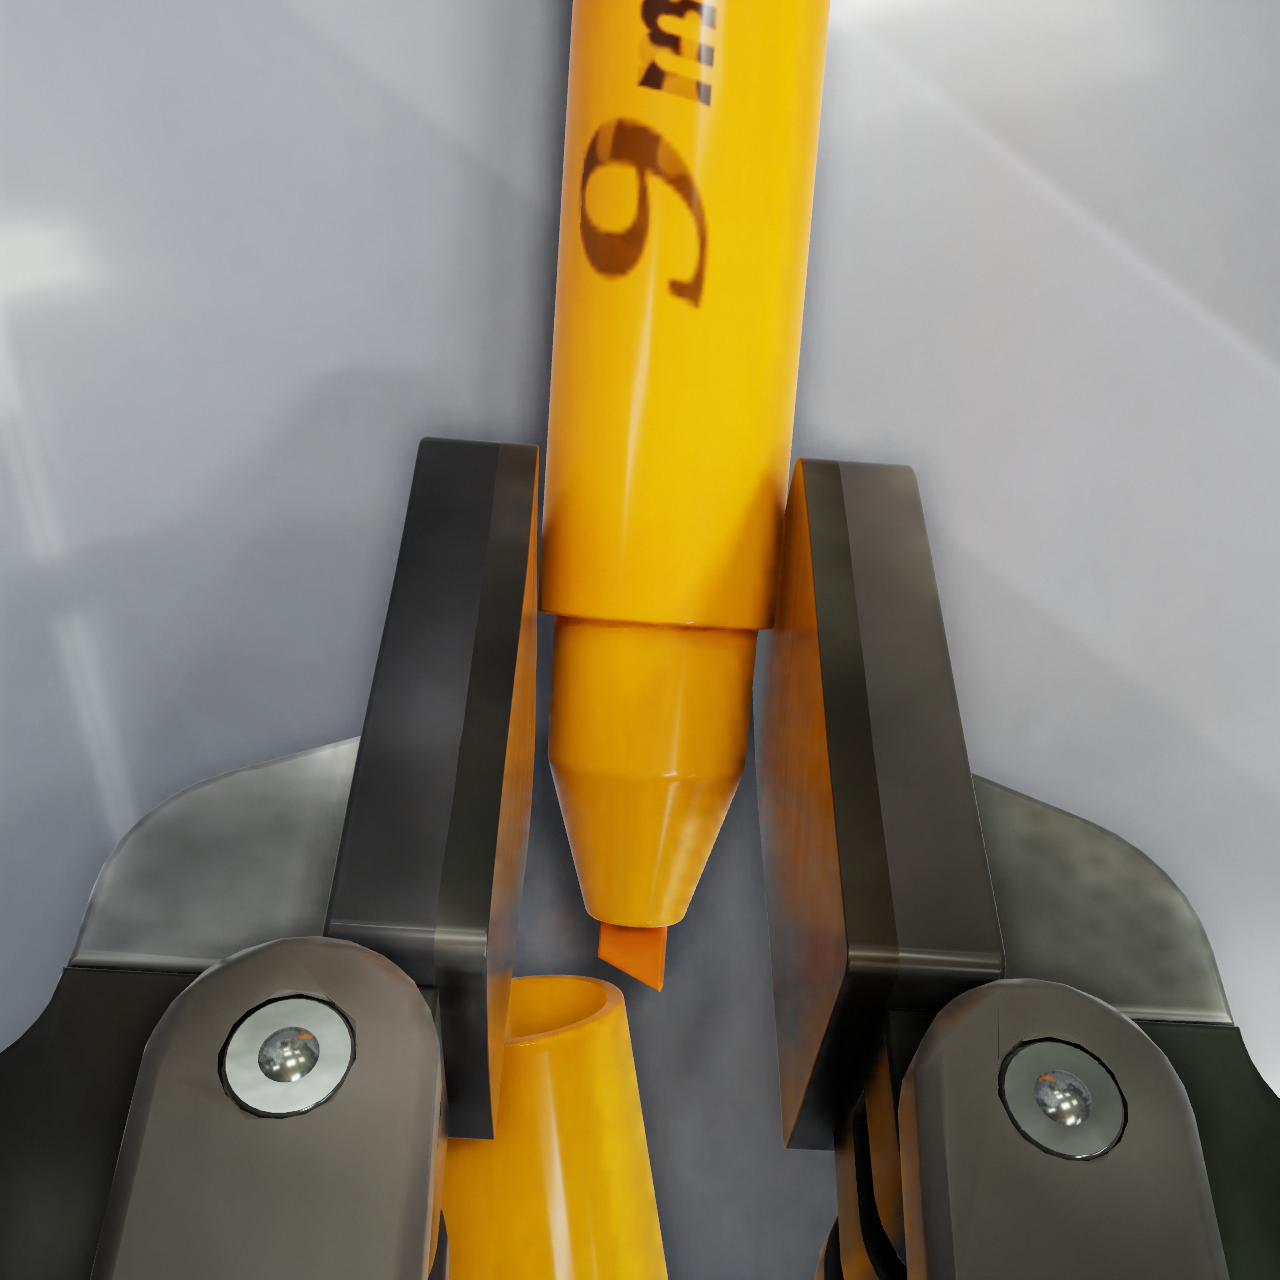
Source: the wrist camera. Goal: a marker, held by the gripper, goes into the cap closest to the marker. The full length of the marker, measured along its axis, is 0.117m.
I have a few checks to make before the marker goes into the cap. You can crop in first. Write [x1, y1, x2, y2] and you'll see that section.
[380, 440, 1070, 1130]
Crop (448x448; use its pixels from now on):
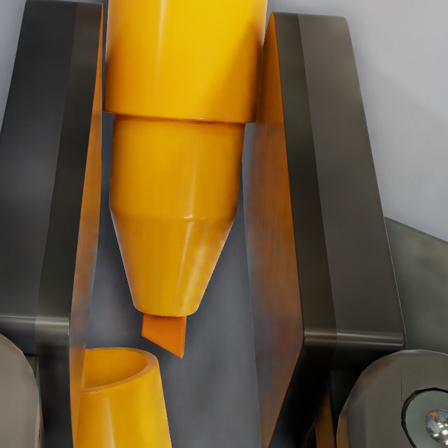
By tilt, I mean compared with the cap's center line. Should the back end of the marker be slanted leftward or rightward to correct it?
It should be slanted leftward.
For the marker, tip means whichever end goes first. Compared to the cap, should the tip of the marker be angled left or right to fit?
Right.
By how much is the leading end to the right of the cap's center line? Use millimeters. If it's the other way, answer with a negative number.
8.9
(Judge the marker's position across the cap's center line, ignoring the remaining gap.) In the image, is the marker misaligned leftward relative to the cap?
No
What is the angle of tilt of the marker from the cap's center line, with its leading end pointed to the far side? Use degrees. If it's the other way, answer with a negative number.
1
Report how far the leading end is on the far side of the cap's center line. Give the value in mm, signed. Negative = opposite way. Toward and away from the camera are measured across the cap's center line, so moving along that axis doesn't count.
-3.5
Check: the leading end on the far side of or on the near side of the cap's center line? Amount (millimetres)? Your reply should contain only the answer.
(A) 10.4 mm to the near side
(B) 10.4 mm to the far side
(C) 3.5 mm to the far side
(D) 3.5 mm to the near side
D
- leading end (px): [167, 354]
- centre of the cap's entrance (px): [87, 368]
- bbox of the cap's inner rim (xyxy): [27, 349, 148, 389]
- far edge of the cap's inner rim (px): [88, 350]
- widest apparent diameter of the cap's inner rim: 122 px
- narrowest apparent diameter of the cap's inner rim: 37 px
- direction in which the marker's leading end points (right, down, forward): [-0.07, 1.00, 0.05]
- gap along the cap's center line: 1.5 mm
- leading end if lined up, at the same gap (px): [86, 355]
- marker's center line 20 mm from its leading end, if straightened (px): [148, 173]
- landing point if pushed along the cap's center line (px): [168, 367]
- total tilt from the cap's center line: 10 degrees
